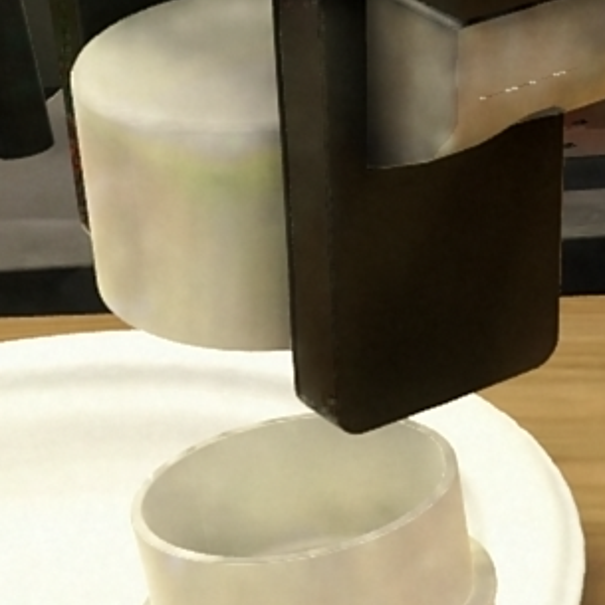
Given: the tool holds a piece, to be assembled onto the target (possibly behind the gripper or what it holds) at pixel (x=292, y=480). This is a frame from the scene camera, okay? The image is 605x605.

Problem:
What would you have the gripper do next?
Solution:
Swing the piece's top 4.6° left and 5.6° away from the camera, pivoting on its leading end. Shift the piece 2.9 mm left and 4.1 mm toward the camera. Then push it straight on.
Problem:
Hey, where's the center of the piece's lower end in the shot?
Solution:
[285, 263]
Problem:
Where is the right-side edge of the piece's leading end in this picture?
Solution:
[472, 242]
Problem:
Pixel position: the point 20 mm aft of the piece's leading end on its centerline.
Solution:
[266, 43]
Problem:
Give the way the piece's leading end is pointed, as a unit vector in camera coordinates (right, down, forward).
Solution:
[0.09, 0.82, 0.57]
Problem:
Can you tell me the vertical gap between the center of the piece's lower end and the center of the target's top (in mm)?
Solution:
18.7 mm
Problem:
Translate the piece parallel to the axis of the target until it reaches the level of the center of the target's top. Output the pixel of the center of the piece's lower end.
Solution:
[320, 454]
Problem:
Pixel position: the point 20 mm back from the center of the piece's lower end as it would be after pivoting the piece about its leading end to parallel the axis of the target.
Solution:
[245, 38]
